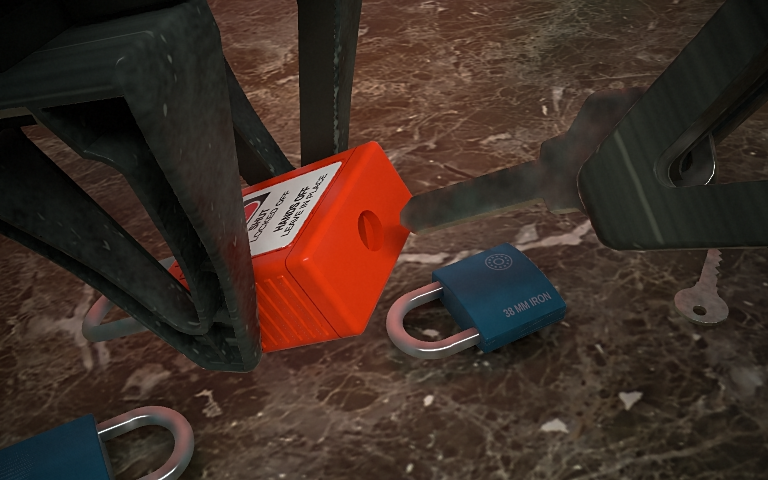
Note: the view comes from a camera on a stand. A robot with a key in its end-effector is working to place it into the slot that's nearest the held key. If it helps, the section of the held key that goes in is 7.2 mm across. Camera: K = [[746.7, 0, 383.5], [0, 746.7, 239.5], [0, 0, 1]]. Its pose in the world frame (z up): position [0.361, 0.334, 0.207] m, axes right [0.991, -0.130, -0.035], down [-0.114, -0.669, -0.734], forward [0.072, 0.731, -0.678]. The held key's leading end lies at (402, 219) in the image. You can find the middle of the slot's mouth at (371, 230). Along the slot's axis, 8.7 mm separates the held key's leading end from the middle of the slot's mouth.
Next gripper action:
Move the key 0.2 cm further from the camera. Then push it straight in.

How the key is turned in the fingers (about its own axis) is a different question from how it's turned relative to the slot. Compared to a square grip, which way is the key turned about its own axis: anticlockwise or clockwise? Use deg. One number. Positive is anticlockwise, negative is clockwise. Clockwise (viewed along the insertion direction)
-14.2

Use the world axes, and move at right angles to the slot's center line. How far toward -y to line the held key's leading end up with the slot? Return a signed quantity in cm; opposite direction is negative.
-0.1

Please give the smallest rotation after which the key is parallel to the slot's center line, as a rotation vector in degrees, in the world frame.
[0, 0, 0]

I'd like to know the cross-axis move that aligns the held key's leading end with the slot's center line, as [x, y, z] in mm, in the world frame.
[1.0, 0.8, -1.0]

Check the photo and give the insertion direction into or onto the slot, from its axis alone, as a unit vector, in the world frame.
[-0.78, 0.36, -0.51]

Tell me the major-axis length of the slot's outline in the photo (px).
43 px

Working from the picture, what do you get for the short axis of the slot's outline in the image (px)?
24 px

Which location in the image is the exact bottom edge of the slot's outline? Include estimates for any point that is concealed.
(377, 251)

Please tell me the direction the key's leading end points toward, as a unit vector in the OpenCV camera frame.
[-0.80, 0.22, 0.56]

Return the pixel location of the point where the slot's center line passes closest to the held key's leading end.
(407, 220)

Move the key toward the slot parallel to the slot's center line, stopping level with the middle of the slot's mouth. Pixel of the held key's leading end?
(366, 230)
